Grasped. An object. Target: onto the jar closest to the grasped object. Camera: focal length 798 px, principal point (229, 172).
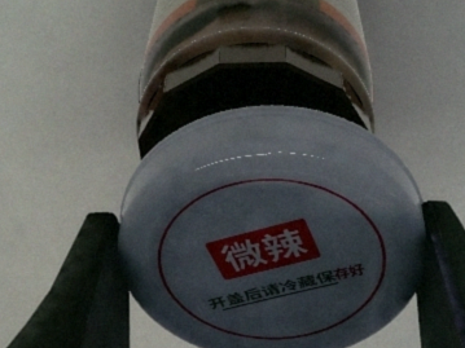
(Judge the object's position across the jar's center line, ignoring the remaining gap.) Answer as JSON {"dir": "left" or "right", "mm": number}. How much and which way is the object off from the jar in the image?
{"dir": "right", "mm": 3.4}

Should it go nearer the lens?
No

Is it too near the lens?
Yes
